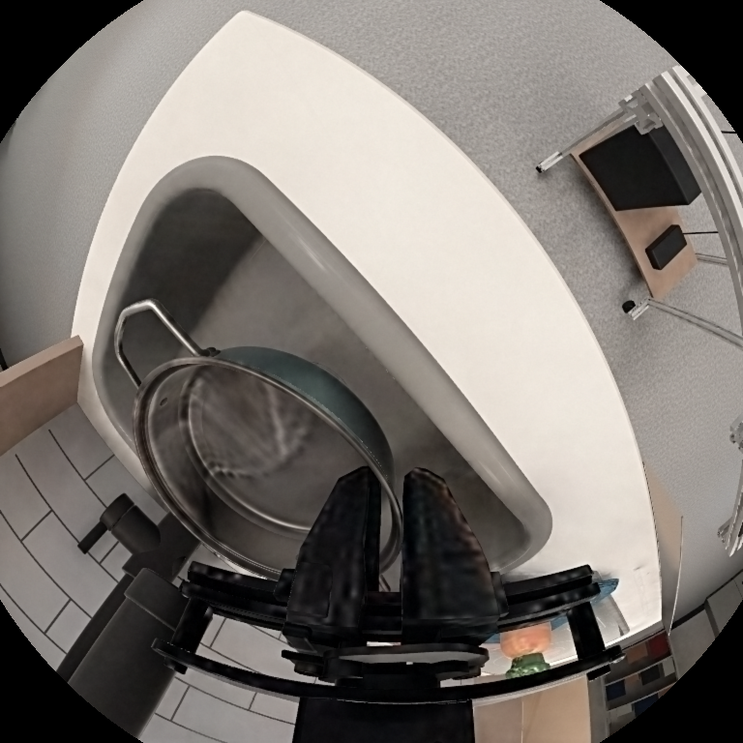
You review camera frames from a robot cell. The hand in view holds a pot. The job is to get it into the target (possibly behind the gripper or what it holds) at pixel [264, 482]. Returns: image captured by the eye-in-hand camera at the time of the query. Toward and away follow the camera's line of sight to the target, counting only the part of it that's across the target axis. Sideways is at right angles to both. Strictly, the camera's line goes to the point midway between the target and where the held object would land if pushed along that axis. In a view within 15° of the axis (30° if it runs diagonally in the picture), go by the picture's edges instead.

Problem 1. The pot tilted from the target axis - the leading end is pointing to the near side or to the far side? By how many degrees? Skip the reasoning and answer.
far side, 1°
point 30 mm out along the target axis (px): [231, 530]

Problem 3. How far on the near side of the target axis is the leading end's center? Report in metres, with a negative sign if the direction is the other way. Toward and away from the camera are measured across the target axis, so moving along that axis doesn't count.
0.0274
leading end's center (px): [279, 454]
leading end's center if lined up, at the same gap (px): [259, 488]
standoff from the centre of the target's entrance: 0.0046 m
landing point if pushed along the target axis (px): [284, 447]
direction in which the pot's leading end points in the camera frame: [0.18, -0.38, 0.91]
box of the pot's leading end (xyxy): [192, 349, 389, 526]
